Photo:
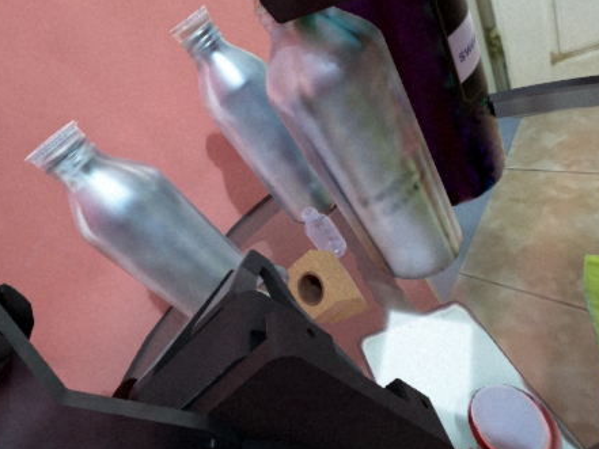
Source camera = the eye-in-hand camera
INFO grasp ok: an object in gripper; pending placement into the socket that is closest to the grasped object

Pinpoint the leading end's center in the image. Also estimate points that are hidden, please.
(278, 280)
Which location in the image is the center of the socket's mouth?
(310, 288)
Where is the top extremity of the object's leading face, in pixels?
(278, 266)
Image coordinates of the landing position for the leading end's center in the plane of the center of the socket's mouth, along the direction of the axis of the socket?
(312, 278)
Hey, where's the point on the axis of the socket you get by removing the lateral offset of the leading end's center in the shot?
(276, 292)
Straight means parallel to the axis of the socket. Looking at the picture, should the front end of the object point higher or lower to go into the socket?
higher
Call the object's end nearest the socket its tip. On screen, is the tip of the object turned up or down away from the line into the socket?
down
